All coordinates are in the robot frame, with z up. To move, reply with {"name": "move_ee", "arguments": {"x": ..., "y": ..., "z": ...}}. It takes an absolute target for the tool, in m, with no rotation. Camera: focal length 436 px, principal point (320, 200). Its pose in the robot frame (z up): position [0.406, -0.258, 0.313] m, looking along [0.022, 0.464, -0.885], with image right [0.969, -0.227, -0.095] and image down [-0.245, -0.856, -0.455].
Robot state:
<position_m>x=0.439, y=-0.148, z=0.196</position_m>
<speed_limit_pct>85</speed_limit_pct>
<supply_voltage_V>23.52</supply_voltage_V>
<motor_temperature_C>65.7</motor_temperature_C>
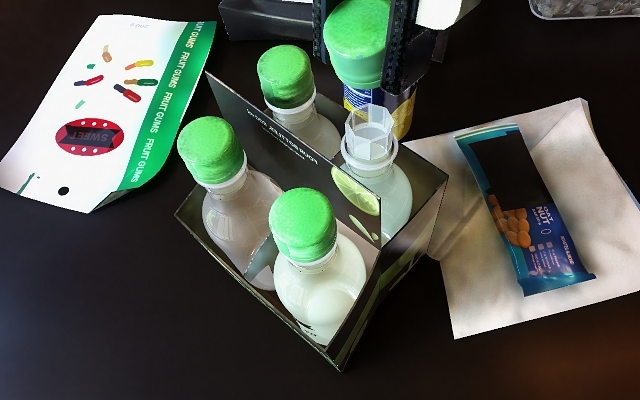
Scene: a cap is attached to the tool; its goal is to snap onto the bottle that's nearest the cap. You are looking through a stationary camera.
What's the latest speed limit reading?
85%

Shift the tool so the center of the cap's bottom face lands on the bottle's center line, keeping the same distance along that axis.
{"name": "move_ee", "arguments": {"x": 0.439, "y": -0.148, "z": 0.196}}
